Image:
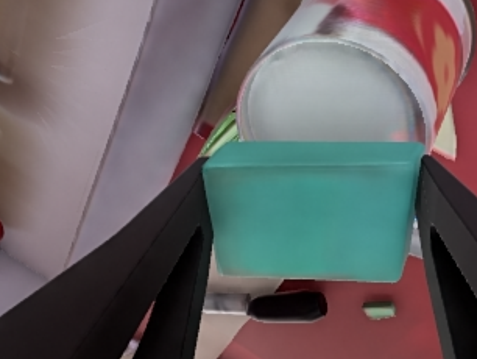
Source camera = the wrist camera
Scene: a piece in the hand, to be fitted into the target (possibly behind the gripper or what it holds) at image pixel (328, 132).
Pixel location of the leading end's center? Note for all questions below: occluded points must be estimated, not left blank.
(321, 201)
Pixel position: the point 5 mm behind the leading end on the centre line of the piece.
(321, 218)
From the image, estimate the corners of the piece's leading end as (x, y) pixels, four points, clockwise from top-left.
(219, 138), (426, 139), (408, 254), (235, 251)
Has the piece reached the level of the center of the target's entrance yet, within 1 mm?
no
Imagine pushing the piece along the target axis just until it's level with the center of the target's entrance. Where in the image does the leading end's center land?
(332, 168)
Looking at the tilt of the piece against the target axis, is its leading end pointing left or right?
left
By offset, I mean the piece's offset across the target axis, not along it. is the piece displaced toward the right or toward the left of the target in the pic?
toward the right
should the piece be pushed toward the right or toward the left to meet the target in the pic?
toward the left
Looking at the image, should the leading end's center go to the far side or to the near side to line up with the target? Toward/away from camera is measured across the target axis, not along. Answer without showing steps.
near side
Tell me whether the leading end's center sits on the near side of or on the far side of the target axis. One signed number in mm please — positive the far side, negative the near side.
11
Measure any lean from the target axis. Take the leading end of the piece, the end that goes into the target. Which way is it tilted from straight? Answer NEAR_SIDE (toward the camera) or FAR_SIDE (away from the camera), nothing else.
NEAR_SIDE
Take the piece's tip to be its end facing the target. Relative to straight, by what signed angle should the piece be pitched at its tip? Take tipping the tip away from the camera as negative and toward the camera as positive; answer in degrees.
-5°
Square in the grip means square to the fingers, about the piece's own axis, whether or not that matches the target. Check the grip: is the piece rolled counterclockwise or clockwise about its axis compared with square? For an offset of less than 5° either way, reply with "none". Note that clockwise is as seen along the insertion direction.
none
